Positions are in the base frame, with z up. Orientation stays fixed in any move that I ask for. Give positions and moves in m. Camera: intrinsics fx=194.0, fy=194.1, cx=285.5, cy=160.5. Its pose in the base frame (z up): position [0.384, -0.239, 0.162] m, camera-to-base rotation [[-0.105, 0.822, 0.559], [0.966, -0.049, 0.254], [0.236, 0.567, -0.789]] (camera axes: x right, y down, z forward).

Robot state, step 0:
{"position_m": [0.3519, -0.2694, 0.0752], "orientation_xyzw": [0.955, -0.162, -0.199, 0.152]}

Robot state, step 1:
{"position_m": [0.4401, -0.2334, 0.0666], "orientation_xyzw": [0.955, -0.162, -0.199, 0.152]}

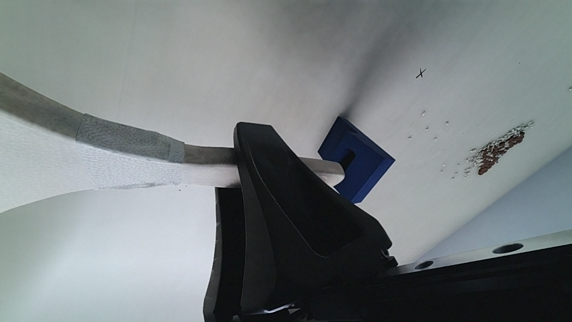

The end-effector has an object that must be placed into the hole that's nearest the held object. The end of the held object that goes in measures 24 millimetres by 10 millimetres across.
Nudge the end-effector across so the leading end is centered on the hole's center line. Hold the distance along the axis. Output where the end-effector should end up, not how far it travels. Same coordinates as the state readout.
[0.4338, -0.2344, 0.0573]
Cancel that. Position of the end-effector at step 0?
[0.3519, -0.2694, 0.0752]
